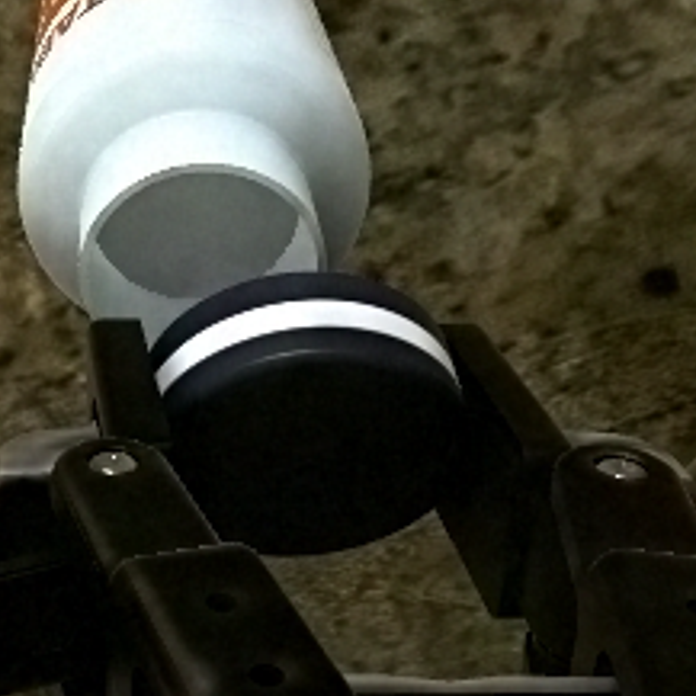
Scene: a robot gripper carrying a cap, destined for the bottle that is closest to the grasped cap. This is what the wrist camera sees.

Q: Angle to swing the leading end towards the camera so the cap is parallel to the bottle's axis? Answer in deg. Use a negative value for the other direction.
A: -12.1
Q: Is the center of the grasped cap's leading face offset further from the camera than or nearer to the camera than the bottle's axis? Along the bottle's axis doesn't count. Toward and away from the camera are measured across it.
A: further
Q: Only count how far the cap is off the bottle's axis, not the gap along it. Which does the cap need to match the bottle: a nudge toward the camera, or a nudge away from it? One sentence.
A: It needs a nudge toward the camera.
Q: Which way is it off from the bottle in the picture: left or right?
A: Right
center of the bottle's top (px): (201, 274)
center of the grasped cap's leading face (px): (291, 380)
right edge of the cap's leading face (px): (448, 357)
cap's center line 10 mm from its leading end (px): (302, 440)
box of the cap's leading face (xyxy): [139, 268, 448, 475]
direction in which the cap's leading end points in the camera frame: [0.00, -0.69, 0.72]
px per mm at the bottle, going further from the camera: 6.7
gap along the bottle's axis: 4.2 mm
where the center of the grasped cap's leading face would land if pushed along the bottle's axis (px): (288, 362)
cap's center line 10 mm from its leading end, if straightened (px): (301, 427)
